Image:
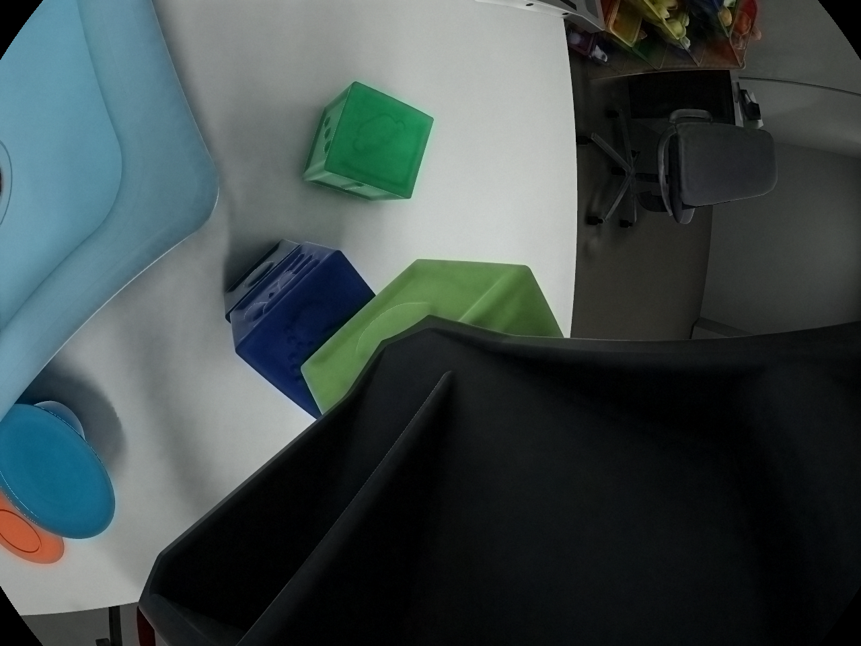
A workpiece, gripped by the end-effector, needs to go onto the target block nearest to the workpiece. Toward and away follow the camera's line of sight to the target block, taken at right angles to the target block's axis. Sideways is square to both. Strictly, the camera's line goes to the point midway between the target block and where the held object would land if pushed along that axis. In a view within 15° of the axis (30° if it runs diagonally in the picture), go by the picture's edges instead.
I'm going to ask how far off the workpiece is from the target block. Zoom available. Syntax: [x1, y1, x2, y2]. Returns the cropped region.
[200, 190, 590, 580]
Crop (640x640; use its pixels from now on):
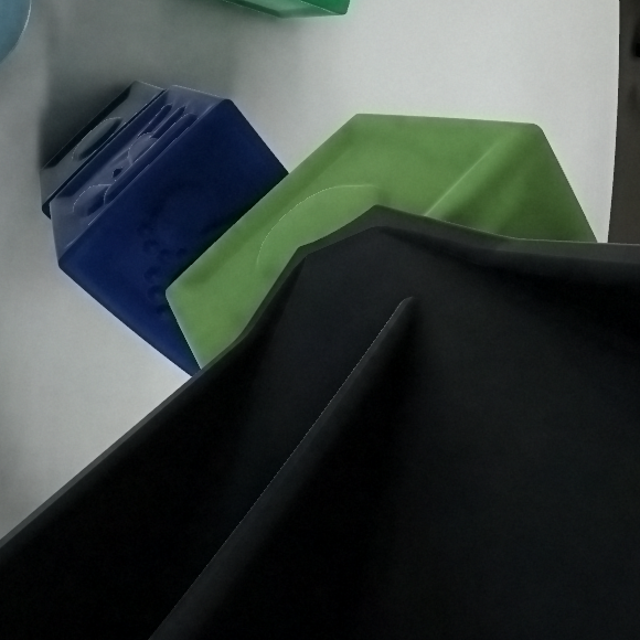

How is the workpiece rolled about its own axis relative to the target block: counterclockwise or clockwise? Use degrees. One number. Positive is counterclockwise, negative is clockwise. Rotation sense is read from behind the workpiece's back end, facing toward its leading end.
-1

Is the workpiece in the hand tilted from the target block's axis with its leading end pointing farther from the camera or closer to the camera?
Farther

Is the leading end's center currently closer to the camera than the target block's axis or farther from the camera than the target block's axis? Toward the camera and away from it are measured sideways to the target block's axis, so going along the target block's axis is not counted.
Farther

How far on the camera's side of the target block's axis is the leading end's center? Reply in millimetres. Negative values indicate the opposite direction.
-15.0

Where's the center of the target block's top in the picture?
(216, 257)

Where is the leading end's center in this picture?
(339, 286)

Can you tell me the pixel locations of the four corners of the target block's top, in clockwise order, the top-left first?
(55, 266), (230, 94), (351, 248), (210, 394)

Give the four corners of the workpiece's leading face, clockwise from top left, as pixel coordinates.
(160, 291), (359, 107), (477, 279), (323, 438)

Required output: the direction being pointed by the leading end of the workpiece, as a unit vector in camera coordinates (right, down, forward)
[-0.48, -0.18, 0.86]

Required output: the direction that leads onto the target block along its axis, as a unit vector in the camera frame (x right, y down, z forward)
[-0.57, -0.27, 0.78]

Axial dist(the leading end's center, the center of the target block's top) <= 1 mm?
No

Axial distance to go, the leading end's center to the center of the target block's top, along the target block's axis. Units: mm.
24.1 mm

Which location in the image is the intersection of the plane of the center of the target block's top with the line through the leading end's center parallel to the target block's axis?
(290, 251)
